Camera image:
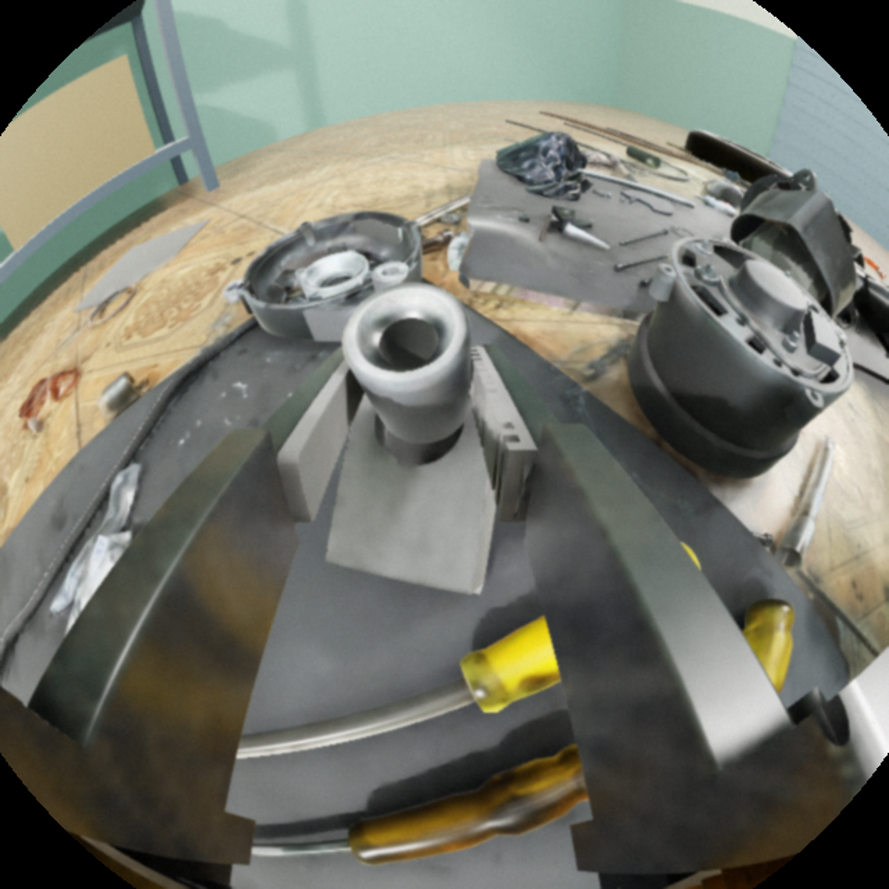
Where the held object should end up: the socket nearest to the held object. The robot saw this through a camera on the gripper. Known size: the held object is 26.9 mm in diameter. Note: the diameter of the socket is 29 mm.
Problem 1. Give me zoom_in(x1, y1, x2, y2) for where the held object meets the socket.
zoom_in(350, 320, 560, 530)
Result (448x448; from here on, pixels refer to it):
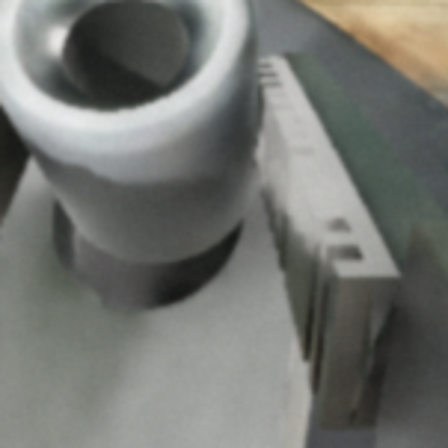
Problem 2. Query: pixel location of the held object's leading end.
(157, 167)
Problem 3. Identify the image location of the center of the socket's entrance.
(145, 211)
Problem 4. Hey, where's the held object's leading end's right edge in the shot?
(259, 166)
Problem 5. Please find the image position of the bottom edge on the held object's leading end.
(155, 263)
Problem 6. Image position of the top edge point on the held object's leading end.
(160, 81)
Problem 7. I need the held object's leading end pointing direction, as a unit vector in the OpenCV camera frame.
[0.06, 0.30, 0.95]
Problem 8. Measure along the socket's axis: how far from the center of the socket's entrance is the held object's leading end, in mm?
9.0 mm
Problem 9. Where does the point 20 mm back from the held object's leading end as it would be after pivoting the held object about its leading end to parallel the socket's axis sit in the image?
(107, 104)
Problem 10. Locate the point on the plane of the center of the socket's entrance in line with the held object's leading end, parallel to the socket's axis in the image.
(175, 190)
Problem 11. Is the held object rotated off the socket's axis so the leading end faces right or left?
left
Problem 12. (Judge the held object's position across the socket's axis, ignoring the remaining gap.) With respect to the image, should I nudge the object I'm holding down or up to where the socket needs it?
down
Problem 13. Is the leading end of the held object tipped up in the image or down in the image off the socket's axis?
down
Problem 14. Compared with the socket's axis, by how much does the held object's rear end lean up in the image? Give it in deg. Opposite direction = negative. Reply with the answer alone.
3
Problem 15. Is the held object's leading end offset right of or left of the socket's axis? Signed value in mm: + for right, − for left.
4.4
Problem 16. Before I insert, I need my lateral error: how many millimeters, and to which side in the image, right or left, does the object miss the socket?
4.4 mm, right
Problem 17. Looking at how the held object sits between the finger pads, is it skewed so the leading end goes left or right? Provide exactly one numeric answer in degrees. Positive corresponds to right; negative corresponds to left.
5
